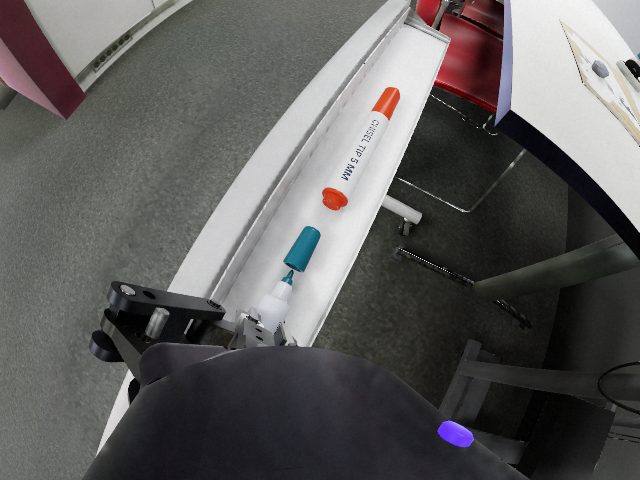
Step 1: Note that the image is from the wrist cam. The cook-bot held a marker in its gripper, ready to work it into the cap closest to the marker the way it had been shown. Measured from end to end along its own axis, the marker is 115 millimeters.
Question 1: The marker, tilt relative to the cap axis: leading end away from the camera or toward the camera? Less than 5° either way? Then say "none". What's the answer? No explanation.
away
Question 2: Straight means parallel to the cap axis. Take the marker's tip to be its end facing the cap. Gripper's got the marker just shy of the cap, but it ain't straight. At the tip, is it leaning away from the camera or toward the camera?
Away
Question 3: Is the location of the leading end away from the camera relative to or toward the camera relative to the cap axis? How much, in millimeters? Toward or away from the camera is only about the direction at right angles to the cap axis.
Hard to tell from this view: probably between 8 mm toward and 11 mm away. I'd look again from closer, or from another side.
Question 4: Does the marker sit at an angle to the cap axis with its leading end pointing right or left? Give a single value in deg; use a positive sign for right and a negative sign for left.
-1.9
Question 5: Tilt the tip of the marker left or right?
Right
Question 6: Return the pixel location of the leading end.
(293, 269)
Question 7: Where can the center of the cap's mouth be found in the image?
(293, 267)
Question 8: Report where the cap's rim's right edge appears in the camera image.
(300, 271)
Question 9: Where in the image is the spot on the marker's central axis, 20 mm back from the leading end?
(280, 295)
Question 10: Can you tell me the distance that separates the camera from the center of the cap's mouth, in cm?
19.1 cm
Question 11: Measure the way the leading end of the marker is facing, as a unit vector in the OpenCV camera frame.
[0.37, -0.78, 0.50]
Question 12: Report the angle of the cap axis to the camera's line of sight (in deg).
81.0
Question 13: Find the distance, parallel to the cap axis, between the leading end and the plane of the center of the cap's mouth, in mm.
1 mm
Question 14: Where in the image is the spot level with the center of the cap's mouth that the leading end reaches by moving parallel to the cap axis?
(293, 267)
